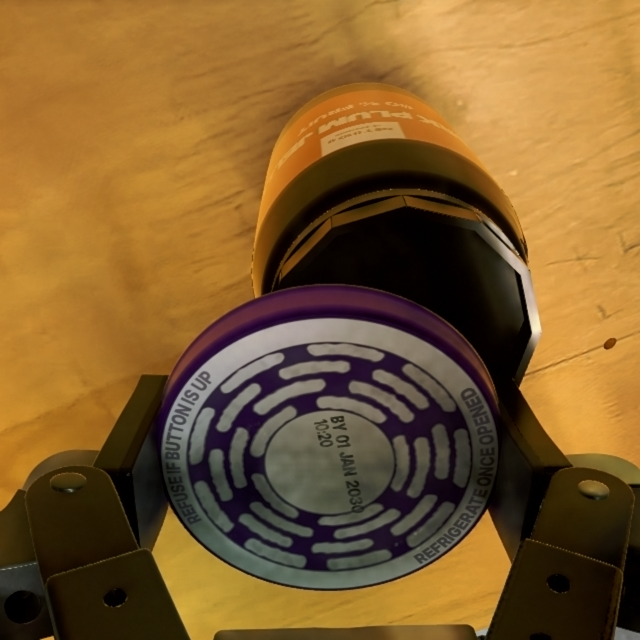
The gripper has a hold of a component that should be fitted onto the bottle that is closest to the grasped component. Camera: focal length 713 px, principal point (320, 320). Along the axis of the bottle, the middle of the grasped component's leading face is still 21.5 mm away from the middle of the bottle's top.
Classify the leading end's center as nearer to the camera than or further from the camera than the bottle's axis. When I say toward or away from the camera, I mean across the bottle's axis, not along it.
Further

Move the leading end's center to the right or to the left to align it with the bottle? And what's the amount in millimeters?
18 mm right

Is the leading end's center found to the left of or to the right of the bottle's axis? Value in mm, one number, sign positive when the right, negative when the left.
-18

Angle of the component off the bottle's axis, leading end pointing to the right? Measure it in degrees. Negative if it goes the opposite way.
1
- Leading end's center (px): (329, 437)
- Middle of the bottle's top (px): (403, 337)
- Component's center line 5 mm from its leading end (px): (329, 453)
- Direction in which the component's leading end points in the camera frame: [0.00, -0.45, 0.89]
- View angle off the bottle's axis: 29 degrees
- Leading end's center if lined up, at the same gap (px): (416, 390)
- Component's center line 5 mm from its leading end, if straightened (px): (329, 453)
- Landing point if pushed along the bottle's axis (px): (327, 380)
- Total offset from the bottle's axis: 20 mm
